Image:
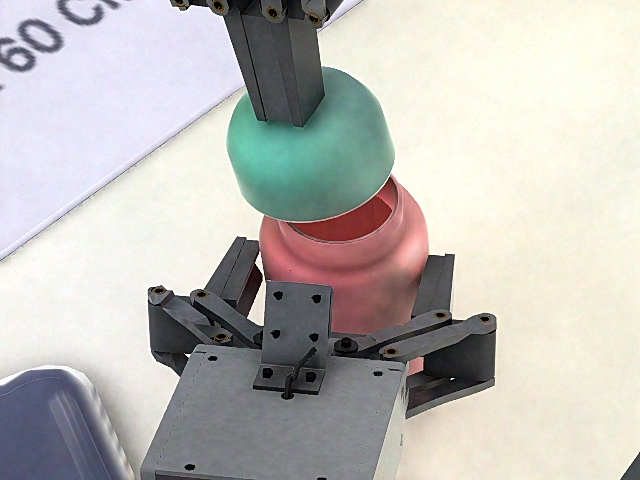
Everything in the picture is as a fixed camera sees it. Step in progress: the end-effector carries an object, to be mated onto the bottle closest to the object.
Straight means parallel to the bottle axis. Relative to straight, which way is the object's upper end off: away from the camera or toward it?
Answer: Its upper end is off away from the camera.
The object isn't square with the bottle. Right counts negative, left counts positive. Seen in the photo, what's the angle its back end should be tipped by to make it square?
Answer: -8°
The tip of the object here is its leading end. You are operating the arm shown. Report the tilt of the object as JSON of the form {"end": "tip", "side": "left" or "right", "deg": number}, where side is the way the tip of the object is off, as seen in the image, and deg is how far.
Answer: {"end": "tip", "side": "right", "deg": 8}
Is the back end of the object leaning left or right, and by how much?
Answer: Left, 8°
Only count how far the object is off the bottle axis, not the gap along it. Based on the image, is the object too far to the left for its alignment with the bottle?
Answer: Yes
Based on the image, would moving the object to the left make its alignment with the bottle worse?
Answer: Yes
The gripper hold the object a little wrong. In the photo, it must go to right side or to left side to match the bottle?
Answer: Right side
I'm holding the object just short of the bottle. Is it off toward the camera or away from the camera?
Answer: It's off away from the camera.
